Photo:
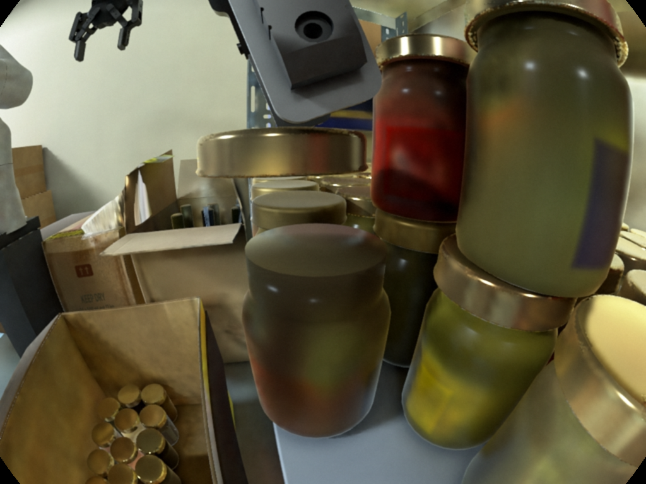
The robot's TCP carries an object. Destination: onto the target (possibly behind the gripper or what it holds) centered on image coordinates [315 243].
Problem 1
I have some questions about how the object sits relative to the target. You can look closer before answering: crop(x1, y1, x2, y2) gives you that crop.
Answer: crop(140, 20, 510, 390)
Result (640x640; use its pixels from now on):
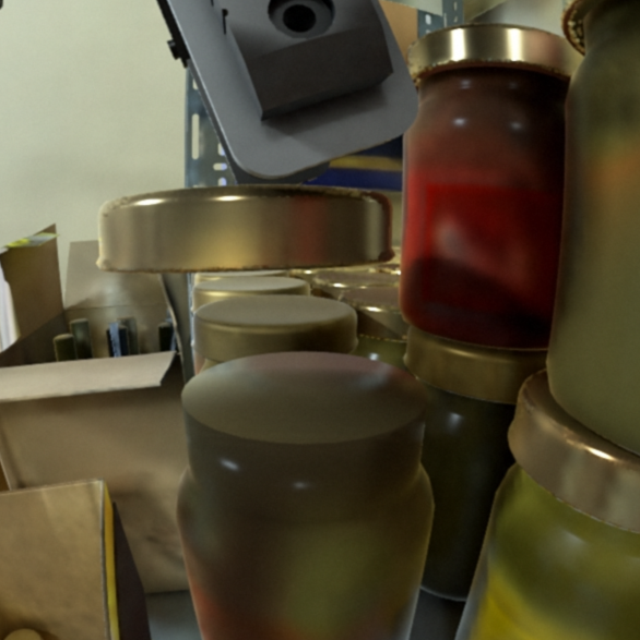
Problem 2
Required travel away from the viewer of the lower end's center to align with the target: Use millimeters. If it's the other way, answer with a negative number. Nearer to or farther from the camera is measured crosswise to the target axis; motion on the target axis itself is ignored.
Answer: -5.0
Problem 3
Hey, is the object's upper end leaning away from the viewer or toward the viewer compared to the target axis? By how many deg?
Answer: 0°
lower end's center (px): (245, 256)
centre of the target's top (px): (304, 386)
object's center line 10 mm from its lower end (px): (245, 199)
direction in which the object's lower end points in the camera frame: [-0.01, 0.94, 0.35]
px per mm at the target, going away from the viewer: 2.0
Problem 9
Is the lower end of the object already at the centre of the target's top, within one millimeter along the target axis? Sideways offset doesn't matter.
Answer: no
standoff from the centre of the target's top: 22.5 mm
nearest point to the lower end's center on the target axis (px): (304, 257)
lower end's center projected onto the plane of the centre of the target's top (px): (249, 377)
